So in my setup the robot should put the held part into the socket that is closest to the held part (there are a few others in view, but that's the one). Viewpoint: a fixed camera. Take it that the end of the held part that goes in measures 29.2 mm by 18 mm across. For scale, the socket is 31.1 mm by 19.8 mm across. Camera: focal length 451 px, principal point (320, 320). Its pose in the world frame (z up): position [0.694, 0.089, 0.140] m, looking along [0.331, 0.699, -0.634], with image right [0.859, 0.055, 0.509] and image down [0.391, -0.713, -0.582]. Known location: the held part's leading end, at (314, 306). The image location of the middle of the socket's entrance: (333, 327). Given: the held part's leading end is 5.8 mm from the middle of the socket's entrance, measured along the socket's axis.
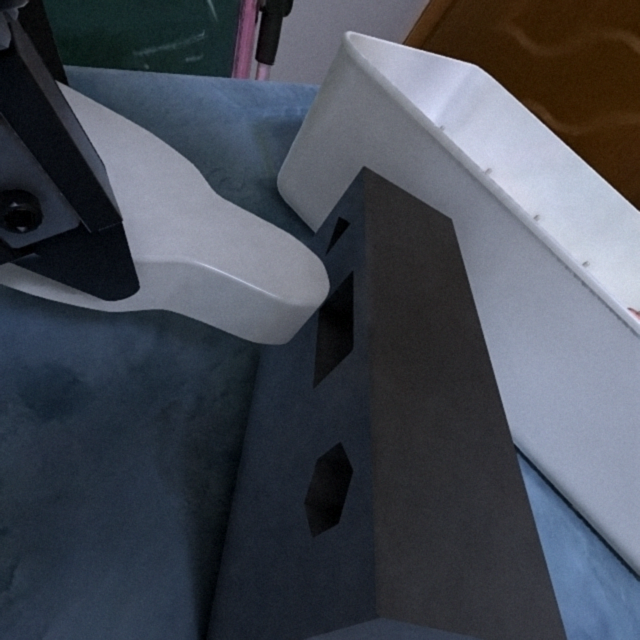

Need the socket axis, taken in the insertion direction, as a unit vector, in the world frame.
[1.00, 0.00, 0.00]

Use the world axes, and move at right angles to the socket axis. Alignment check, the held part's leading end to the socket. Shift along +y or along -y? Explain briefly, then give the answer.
Move toward the bottom of the picture ≈ 3.2 mm, along [0.00, -0.66, -0.75]
Move to the far side ≈ -6.1 mm, along [0.00, 0.75, -0.66]
y: 3.2 × -0.66 + -6.1 × 0.75 = -6.7 mm
Final answer: -y

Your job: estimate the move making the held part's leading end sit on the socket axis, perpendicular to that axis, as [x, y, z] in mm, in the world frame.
[0.0, -6.7, 1.7]

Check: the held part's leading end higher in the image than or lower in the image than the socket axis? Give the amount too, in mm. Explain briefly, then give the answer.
Leading end at (314, 306), socket at (333, 327)
Gap along the axis ≈ 5.8 mm
Pushed straight in, it lands at (331, 314)
Its miss has a component of 11.0 px toward the top of the picture
Scale that way ≈ 3.48 px/mm
Offset = 11.0 / 3.48 = 3.2 mm
Final answer: 3.2 mm higher

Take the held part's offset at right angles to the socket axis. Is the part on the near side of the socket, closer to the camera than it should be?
No

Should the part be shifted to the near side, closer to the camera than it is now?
Yes

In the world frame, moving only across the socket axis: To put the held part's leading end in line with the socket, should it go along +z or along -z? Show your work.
Move toward the bottom of the picture ≈ 3.2 mm, along [0.00, -0.66, -0.75]
Move to the far side ≈ -6.1 mm, along [0.00, 0.75, -0.66]
z: 3.2 × -0.75 + -6.1 × -0.66 = 1.6 mm
Final answer: +z

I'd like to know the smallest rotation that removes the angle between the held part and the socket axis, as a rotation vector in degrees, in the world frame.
[0, -1, 1]
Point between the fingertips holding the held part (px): (96, 202)
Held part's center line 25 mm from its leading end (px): (235, 267)
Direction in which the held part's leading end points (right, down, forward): [0.85, 0.41, 0.34]
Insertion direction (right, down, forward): [0.86, 0.39, 0.33]
